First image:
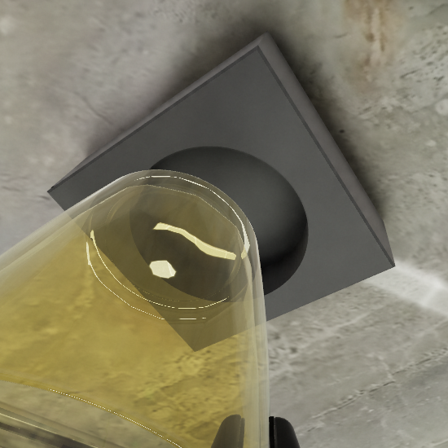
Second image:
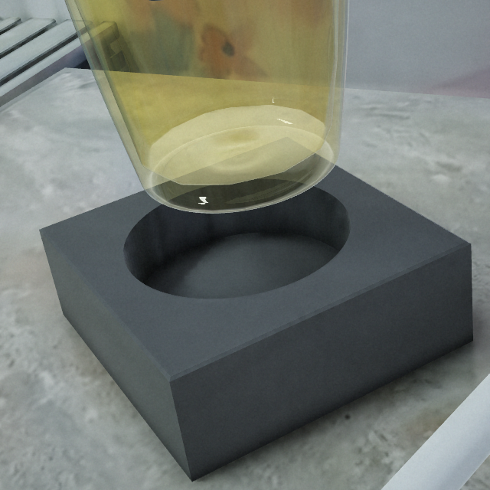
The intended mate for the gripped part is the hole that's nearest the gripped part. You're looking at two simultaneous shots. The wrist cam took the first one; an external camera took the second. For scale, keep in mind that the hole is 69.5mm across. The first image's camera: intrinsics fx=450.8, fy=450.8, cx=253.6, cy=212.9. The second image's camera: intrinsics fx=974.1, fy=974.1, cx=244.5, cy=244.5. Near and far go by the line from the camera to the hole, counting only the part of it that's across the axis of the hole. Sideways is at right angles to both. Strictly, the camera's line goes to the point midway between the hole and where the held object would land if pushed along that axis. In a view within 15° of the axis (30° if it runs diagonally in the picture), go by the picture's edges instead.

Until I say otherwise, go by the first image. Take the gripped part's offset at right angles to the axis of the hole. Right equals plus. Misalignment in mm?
-13 mm
